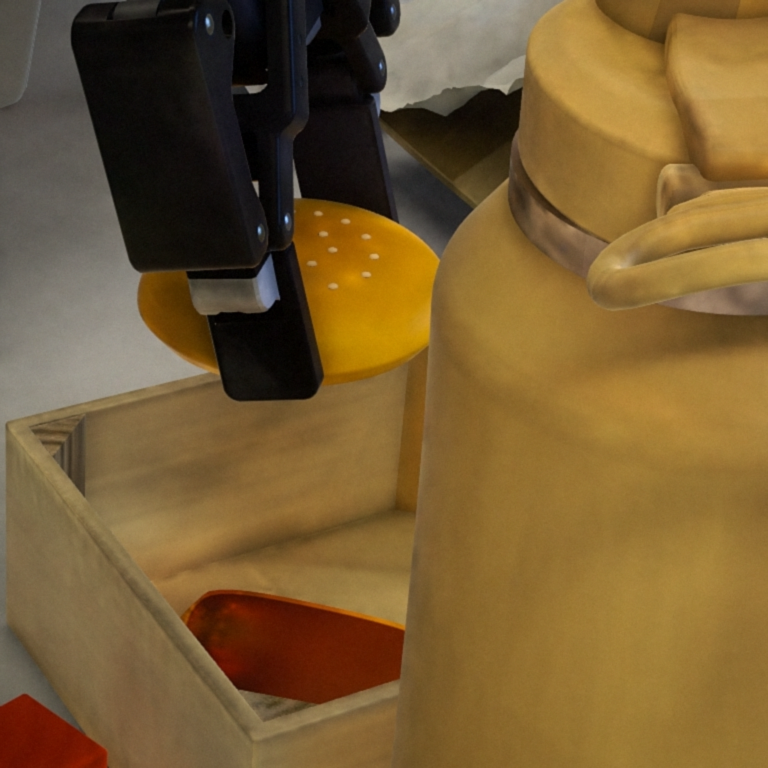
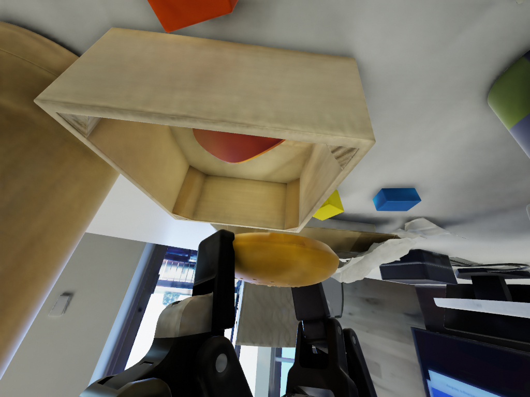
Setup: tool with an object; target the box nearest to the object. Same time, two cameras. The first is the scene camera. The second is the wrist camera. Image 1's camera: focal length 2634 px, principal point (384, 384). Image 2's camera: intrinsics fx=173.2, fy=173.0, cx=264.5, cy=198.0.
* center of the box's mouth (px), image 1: (372, 497)
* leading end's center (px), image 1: (294, 315)
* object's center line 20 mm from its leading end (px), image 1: (297, 241)
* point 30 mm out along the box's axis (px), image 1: (381, 389)
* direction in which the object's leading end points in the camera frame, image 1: [-0.05, 0.85, 0.53]
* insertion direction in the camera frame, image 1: [-0.06, 0.84, 0.53]
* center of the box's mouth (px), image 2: (229, 198)
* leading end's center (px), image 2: (273, 248)
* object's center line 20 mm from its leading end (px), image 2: (271, 284)
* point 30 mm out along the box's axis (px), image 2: (220, 240)
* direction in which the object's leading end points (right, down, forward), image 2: [0.08, -0.89, 0.46]
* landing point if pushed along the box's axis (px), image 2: (277, 200)
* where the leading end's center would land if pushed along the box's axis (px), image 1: (288, 429)

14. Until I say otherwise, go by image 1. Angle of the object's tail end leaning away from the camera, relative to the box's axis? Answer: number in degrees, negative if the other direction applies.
0

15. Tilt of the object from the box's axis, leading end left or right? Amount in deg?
right, 1 deg

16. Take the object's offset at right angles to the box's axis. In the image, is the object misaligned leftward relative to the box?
Yes

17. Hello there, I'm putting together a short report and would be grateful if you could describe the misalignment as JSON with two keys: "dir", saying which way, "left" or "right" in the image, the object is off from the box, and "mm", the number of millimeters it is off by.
{"dir": "left", "mm": 21.3}

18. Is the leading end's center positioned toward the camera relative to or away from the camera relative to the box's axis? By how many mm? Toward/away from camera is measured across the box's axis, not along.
away, 26.7 mm

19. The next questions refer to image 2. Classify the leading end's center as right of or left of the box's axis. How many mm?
right, 33.6 mm

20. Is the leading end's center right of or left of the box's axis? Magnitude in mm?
right, 33.6 mm
